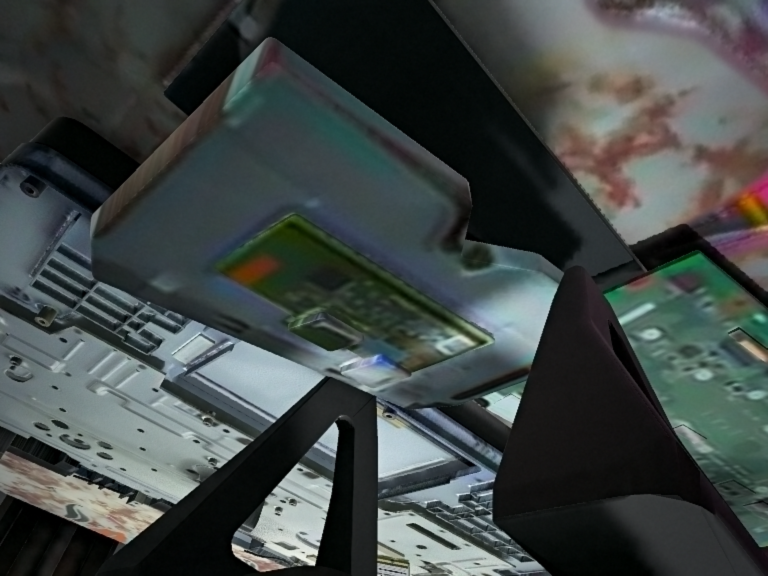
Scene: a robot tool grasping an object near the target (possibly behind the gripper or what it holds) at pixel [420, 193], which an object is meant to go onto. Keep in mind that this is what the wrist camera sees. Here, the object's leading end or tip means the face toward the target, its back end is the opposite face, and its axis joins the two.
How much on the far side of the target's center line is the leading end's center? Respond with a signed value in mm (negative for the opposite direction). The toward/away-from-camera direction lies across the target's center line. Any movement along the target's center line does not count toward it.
2.1
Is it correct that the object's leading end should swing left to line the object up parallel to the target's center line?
No
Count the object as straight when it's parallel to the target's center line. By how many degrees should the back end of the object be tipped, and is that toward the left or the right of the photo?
14°, toward the left.
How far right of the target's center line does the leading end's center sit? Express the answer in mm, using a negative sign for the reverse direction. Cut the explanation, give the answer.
-2.5
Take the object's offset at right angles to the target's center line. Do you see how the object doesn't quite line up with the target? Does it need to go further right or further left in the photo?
It needs to go further right.
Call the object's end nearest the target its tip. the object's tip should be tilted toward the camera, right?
no
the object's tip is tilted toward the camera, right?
yes
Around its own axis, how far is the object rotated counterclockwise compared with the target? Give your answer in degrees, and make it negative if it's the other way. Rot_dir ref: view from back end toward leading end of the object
-2
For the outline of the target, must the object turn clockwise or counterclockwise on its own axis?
Counterclockwise
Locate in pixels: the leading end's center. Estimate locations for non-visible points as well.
(386, 288)
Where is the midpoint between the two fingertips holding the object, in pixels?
(457, 336)
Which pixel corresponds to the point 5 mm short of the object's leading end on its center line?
(387, 306)
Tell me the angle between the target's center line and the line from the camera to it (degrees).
39
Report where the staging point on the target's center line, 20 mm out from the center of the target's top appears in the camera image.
(408, 244)
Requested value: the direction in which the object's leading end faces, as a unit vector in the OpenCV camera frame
[-0.05, -0.82, 0.57]
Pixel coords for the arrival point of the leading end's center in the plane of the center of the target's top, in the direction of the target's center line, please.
(409, 197)
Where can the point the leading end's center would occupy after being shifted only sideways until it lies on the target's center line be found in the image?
(398, 285)
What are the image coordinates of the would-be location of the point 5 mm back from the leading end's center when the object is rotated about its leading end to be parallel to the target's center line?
(382, 304)
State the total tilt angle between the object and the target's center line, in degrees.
15
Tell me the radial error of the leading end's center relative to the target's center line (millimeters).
3.3
